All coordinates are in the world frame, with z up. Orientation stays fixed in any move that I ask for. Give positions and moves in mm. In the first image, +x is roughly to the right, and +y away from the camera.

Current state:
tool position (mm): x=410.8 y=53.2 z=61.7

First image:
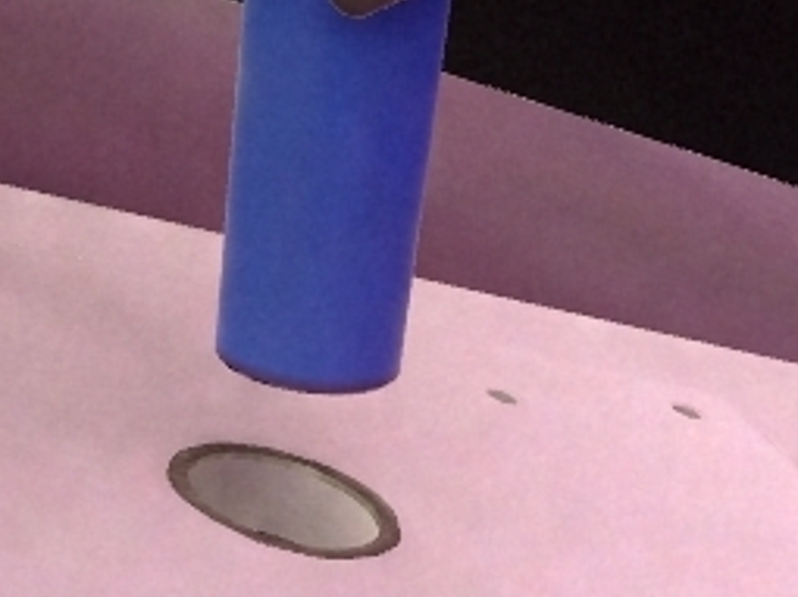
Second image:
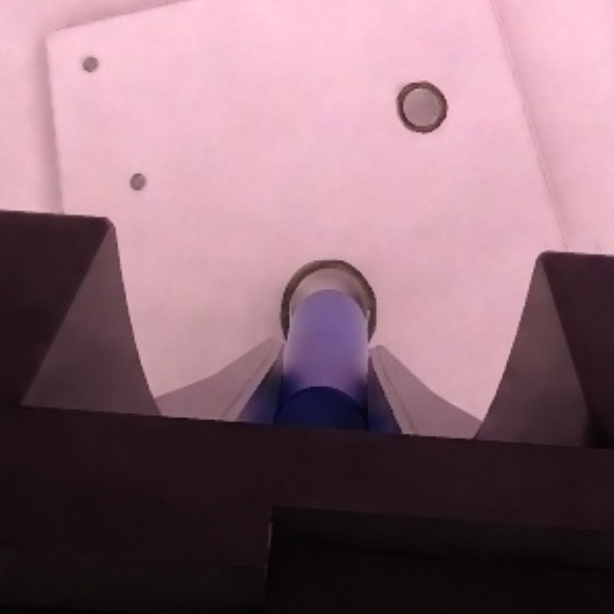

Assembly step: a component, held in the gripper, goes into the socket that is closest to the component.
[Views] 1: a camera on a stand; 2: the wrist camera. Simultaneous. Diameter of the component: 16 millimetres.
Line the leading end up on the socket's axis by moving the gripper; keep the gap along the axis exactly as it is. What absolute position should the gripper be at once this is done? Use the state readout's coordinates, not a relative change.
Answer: x=412.4 y=53.0 z=61.7
